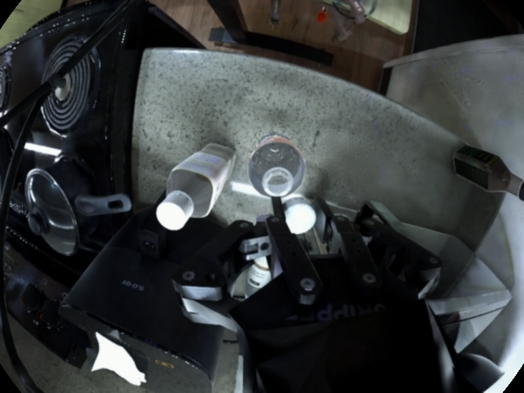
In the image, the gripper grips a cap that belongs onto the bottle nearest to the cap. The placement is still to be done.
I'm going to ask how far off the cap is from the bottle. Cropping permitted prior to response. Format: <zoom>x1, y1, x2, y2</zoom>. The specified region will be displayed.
<zoom>250, 140, 350, 240</zoom>
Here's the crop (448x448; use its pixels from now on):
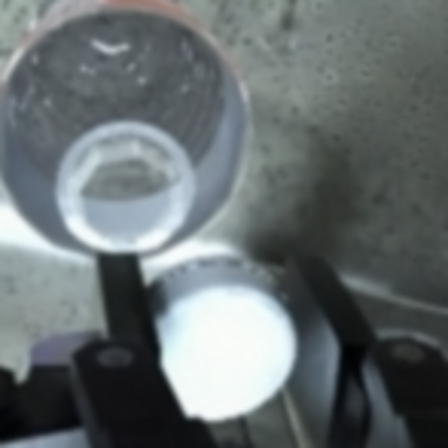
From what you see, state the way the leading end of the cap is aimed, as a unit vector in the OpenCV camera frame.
[-0.03, -0.44, 0.90]
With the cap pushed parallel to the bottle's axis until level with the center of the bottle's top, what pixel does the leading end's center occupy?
x=192, y=258
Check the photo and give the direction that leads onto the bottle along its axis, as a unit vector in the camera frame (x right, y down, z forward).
[0.03, -0.40, 0.92]
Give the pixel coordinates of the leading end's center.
x=208, y=323
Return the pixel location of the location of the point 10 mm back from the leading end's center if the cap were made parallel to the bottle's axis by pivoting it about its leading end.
x=215, y=351
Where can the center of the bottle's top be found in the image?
x=127, y=204
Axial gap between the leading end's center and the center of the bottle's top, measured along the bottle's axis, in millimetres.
28.5 mm
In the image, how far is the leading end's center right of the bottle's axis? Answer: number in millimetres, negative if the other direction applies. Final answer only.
11.0
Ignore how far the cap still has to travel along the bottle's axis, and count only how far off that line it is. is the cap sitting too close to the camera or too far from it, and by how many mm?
too far from the camera, 14.3 mm
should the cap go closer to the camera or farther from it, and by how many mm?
closer to the camera, 14.3 mm
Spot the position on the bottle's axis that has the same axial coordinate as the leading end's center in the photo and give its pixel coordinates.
x=133, y=263
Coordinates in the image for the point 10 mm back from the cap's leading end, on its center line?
x=218, y=353
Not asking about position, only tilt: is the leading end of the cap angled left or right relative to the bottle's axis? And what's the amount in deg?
left, 3 deg
